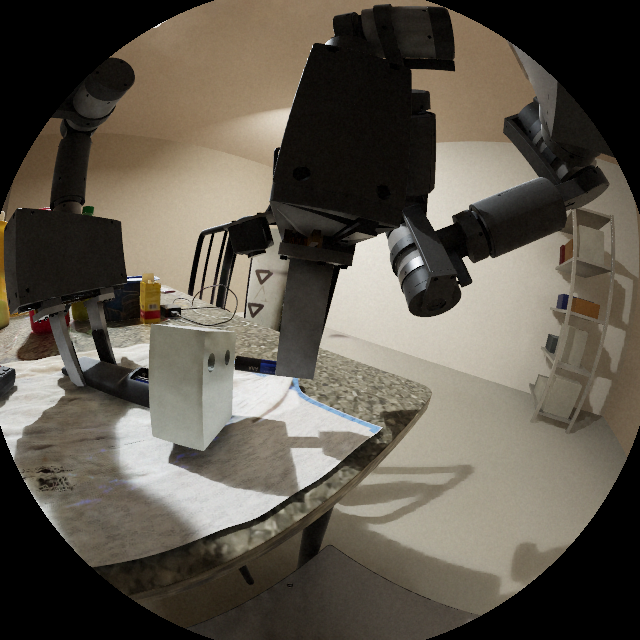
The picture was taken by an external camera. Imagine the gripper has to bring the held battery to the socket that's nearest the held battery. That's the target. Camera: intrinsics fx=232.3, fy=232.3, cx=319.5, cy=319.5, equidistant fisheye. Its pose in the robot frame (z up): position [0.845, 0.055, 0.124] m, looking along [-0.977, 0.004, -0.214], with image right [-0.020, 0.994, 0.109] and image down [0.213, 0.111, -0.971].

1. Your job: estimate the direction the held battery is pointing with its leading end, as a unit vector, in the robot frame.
[0.17, -0.98, 0.07]

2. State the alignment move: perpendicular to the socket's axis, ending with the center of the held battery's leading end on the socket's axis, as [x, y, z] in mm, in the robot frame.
[-3.2, -0.2, 1.6]

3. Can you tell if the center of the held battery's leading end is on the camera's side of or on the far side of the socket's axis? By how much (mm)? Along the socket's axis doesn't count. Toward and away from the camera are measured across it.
Hard to tell from this view: somewhere between 11.0 mm to the camera's side and 0.0 mm. A closer look or another angle would help.

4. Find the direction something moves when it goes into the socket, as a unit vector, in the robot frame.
[0.07, -1.00, 0.00]

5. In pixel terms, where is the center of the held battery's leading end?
[235, 362]

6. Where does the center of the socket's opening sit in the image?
[227, 357]

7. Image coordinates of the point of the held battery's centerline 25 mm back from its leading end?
[270, 367]

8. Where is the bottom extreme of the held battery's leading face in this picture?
[234, 369]

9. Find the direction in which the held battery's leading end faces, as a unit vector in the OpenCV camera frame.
[-0.97, -0.14, -0.18]

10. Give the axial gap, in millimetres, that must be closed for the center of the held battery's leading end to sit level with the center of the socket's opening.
6.9 mm

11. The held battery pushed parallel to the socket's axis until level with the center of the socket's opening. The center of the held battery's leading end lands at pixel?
[226, 361]
